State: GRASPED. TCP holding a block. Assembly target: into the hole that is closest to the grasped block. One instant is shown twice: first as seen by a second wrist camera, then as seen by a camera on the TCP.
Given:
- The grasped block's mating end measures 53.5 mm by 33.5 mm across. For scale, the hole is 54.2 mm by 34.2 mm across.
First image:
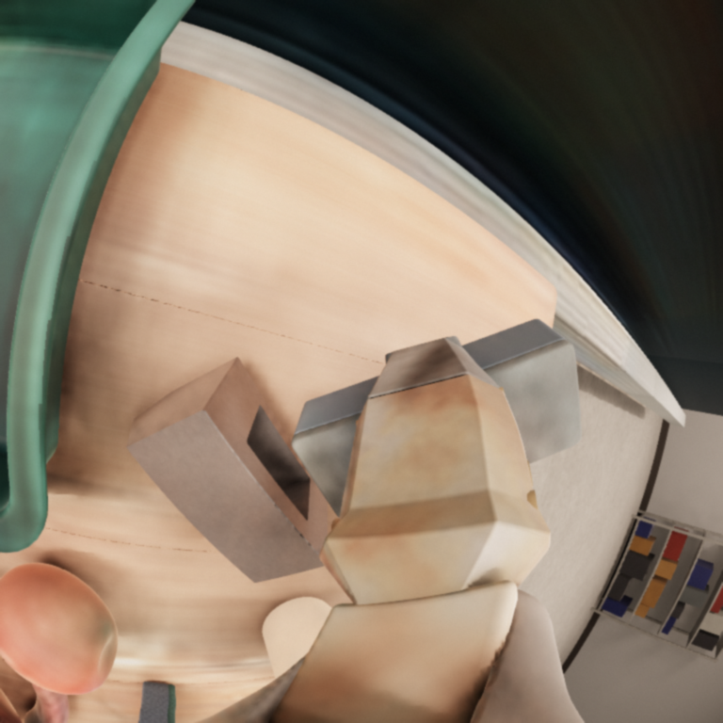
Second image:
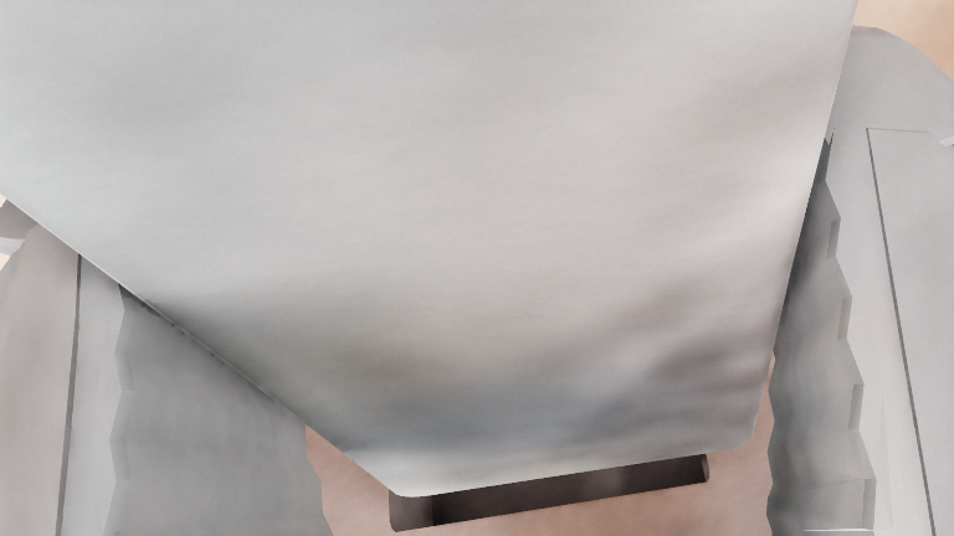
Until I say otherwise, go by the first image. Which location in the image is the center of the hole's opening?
(282, 463)
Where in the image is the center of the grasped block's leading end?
(320, 462)
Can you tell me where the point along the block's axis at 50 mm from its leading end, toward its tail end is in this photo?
(418, 433)
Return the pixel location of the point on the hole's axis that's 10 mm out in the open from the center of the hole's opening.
(300, 456)
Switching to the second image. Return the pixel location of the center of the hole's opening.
(534, 412)
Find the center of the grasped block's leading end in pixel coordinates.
(557, 370)
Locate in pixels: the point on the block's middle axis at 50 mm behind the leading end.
(504, 225)
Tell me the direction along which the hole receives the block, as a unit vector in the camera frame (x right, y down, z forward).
[0.24, 0.52, 0.82]
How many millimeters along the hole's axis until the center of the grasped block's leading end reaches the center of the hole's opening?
17.5 mm
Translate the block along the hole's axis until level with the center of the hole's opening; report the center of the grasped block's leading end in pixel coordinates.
(574, 414)
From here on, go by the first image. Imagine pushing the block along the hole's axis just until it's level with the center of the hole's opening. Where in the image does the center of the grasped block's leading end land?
(289, 474)
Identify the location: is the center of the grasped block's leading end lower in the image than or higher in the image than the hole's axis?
Lower
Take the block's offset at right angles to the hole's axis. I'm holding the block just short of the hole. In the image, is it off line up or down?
down
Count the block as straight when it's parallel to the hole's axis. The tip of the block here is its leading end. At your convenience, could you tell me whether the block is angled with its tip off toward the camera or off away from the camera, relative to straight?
Away
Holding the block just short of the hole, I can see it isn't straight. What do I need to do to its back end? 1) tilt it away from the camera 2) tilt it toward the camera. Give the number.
1
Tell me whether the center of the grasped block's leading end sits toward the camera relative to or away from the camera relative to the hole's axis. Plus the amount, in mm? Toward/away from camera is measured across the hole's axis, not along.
Away, 2.3 mm
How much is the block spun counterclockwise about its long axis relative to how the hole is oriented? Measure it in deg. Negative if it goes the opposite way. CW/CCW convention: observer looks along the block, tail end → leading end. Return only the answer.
0
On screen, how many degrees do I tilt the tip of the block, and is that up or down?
5°, down
